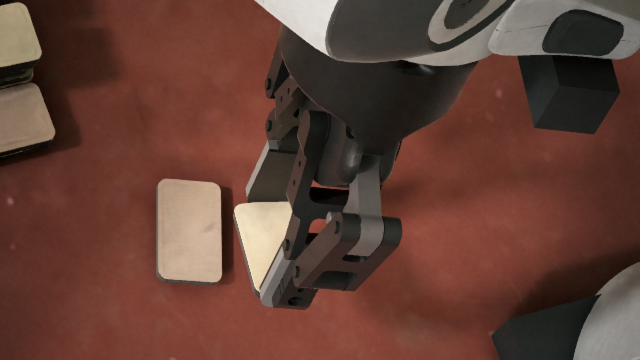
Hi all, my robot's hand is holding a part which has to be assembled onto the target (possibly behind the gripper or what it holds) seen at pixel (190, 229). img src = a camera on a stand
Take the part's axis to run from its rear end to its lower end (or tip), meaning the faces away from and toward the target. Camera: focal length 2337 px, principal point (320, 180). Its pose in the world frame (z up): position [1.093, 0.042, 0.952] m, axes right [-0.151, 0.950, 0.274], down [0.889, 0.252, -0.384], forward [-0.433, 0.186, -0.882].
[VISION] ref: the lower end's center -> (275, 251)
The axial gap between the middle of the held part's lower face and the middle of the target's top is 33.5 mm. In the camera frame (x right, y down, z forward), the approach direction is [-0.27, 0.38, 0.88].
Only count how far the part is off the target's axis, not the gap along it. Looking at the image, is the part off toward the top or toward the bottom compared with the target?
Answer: It's off toward the bottom of the image.
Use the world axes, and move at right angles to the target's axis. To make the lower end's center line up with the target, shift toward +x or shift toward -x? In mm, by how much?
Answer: -x, 15 mm
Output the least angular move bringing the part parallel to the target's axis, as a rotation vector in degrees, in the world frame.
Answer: [-9, 14, 0]
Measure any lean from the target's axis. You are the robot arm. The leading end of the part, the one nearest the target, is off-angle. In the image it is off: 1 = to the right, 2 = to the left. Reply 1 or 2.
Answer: 1
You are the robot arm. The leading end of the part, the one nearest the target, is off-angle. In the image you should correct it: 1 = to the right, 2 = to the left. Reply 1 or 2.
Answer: 2
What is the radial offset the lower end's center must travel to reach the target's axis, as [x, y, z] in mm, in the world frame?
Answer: [-14.9, -32.9, 0.0]
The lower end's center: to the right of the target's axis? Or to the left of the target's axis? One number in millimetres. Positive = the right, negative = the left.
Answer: 30
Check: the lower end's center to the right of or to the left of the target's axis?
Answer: right
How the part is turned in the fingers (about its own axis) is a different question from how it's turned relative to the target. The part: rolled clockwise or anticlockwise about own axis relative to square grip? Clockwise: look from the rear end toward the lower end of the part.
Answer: anticlockwise
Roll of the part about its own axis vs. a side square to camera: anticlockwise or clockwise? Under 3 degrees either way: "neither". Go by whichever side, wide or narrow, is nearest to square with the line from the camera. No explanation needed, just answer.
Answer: anticlockwise
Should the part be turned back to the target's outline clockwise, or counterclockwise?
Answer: clockwise
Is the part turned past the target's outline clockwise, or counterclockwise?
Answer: counterclockwise
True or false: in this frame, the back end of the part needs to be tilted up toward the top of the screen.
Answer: False
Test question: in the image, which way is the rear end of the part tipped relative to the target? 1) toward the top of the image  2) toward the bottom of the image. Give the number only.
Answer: 1
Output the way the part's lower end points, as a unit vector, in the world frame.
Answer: [0.24, 0.16, -0.96]
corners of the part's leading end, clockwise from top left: (231, 211), (294, 204), (320, 292), (255, 300)
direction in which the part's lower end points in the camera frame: [-0.14, 0.62, 0.77]
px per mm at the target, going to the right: 2.2
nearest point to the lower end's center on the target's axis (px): (207, 201)
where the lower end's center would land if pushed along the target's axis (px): (255, 278)
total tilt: 16.7 degrees
